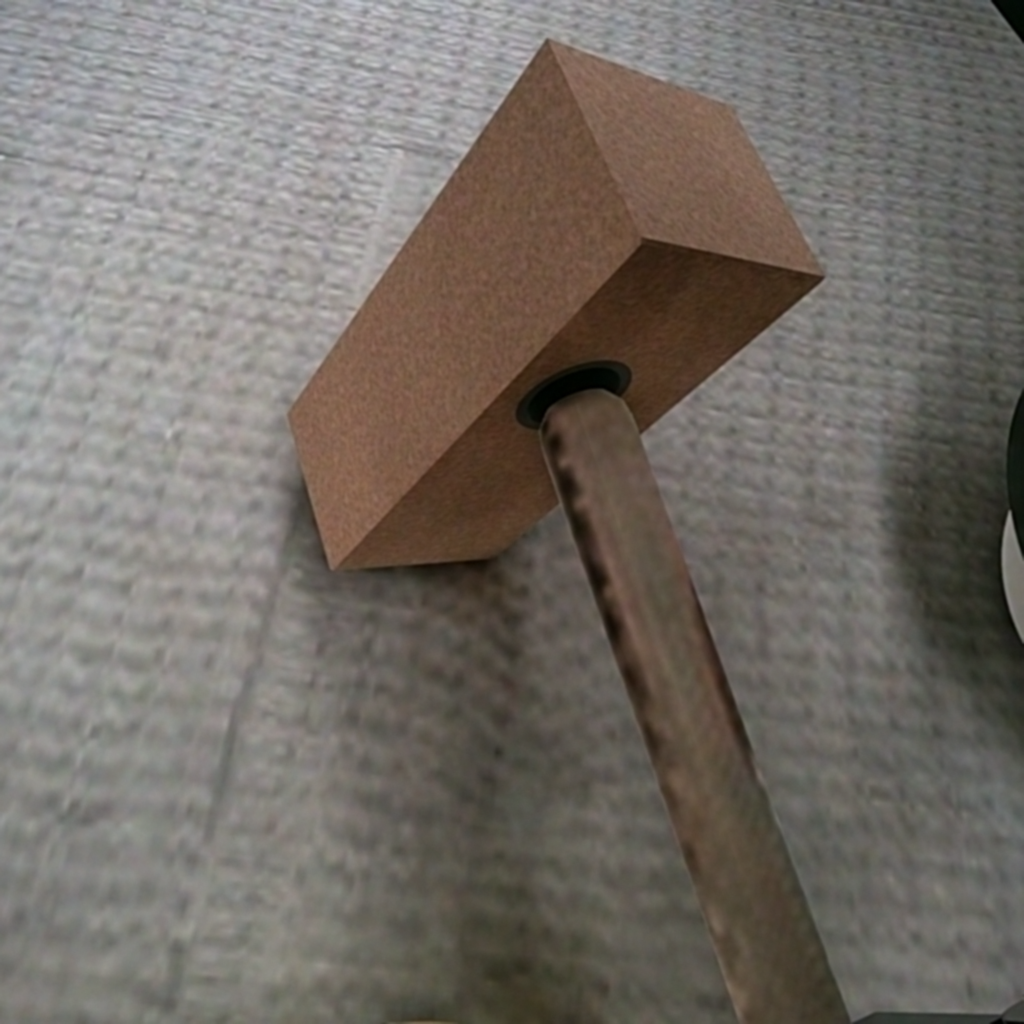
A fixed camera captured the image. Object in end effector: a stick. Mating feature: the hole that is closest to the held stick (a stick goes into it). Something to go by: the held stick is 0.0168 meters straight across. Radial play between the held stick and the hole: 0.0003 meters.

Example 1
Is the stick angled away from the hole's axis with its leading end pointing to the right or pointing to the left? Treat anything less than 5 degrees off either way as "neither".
neither
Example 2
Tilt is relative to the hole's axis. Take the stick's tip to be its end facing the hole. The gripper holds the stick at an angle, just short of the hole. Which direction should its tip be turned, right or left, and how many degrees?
Left, 3 degrees
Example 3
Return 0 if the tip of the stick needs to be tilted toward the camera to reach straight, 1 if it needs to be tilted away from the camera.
1
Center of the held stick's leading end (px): (576, 403)
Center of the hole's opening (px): (574, 396)
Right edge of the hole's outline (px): (620, 377)
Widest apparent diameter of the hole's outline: 100 px
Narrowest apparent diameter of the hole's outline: 43 px
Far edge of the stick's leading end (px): (581, 414)
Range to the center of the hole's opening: 17.2 cm
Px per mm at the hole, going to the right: 5.7
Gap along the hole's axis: 1.2 mm
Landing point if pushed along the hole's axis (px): (574, 397)
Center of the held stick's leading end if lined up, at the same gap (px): (576, 402)
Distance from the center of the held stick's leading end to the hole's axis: 0.4 mm
